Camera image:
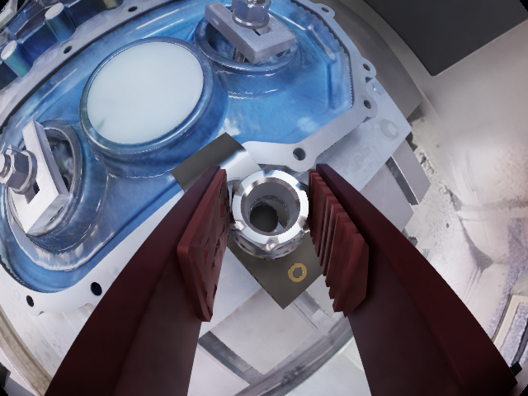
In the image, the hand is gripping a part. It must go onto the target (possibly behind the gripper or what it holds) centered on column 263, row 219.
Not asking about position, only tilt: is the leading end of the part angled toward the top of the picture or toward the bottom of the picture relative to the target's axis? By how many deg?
down, 7°
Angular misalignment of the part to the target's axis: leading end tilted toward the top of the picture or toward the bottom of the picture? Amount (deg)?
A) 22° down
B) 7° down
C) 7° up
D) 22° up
B
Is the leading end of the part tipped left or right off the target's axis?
right
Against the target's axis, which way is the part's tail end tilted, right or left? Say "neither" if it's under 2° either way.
left
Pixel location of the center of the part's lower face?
(268, 218)
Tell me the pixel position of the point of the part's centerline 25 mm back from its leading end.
(270, 205)
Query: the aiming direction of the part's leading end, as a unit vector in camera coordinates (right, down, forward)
[0.00, 0.23, 0.97]
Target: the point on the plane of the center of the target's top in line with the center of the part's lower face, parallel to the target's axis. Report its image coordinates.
(265, 218)
